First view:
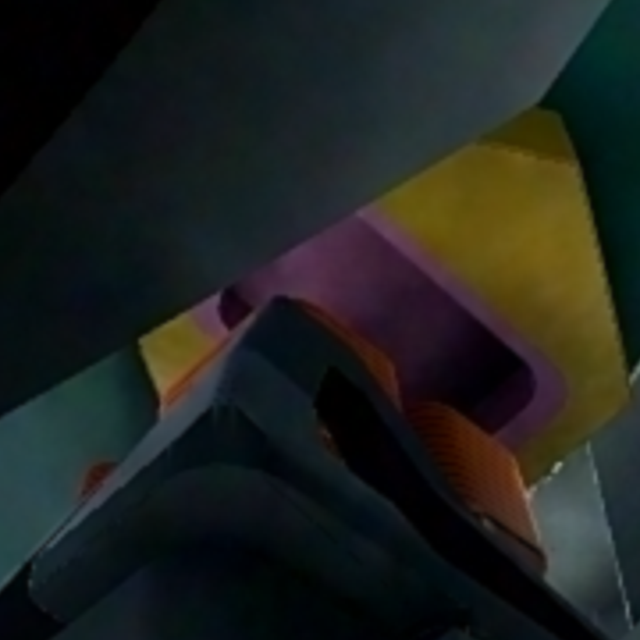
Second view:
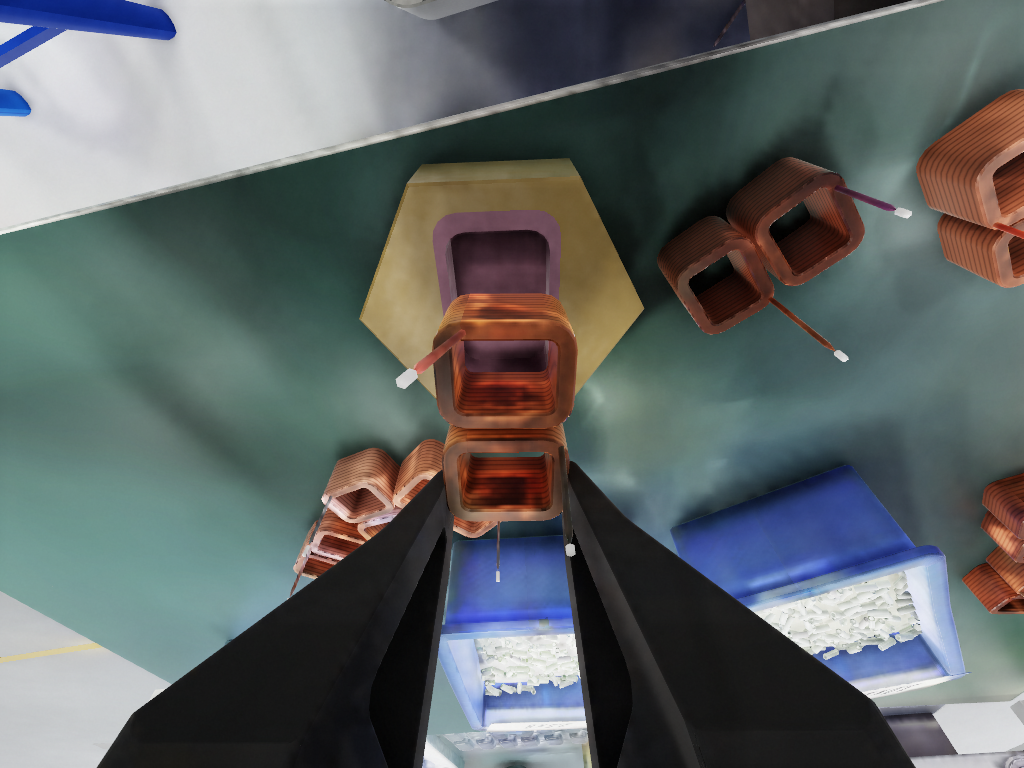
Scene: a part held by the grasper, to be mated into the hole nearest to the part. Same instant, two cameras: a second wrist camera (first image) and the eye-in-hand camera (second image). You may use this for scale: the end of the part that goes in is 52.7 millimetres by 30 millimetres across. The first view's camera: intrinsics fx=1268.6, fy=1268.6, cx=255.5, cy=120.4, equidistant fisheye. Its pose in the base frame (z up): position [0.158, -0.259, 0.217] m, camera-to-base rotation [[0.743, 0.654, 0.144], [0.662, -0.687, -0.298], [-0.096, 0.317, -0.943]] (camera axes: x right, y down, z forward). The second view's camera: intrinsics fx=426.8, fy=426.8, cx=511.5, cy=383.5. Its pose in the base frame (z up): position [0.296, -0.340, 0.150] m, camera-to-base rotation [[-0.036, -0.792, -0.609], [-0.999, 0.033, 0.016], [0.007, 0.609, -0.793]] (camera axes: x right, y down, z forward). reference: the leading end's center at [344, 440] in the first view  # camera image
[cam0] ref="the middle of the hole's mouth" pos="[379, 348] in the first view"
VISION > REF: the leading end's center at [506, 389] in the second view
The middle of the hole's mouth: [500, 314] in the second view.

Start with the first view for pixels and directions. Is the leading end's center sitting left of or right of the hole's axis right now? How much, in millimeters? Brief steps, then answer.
Leading end at [344, 440], hole at [379, 348]
Gap along the axis ≈ 32.7 mm
Pushed straight in, it lands at [350, 336]
Its miss has a component of 29.1 px left
Scale that way ≈ 5.87 px/mm
Offset = 29.1 / 5.87 = 5.0 mm
So: 5.0 mm left
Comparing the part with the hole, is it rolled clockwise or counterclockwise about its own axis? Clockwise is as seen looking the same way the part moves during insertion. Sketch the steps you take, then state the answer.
Across its leading end, its midline runs from [273, 497] to [418, 379]
Matched to the hole, that would run from [275, 499] to [416, 378]
So it's rolled about 2° clockwise
So: clockwise
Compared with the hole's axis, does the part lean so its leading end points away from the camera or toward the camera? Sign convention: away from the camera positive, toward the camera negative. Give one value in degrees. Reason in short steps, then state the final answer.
Leading end at [344, 440]
10 mm back along its center line: [351, 486]
If it were straight, that would be at [341, 479]
The difference has a component of 7.3 px away from the camera
At about 5.77 px/mm, that's 7.3 / 5.77 = 1.3 mm
Its rear end leans asin(1.3 / 10) = 7° that way, so its leading end points toward the camera
So: -7
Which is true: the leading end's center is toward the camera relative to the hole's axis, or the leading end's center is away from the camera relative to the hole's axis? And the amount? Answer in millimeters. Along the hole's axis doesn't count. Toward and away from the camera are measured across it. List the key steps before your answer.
The first view: leading end at [344, 440], hole at [379, 348]
The second view: leading end at [506, 389], hole at [500, 314]
Let g be the gap along the axis, d the offset away from the first view's camera, and s the offset to the right in the first view
s ≈ -5.0 mm
In the first view it looks 13.8 mm out along the axis: 0.48 g + 0.88 d + 0.02 s = 13.8
In the second view it looks 19.9 mm out along the axis: 0.47 g - 0.64 d - 0.61 s = 19.9
Solving: g = 32.9 mm, d = -2.2 mm
So: 2.2 mm toward
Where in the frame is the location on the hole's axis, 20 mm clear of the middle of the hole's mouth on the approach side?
[378, 409]
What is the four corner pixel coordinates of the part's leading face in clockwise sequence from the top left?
[140, 409], [286, 278], [532, 466], [390, 573]
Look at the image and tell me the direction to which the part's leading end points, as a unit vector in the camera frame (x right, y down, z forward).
[-0.05, -0.44, 0.90]
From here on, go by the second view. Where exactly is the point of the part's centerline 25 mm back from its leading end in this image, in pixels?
[505, 441]
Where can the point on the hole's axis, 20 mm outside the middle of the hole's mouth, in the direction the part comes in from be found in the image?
[500, 347]
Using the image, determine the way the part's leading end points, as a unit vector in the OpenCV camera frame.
[0.00, -0.45, 0.90]
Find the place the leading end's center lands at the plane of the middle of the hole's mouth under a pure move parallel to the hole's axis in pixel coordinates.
[506, 328]
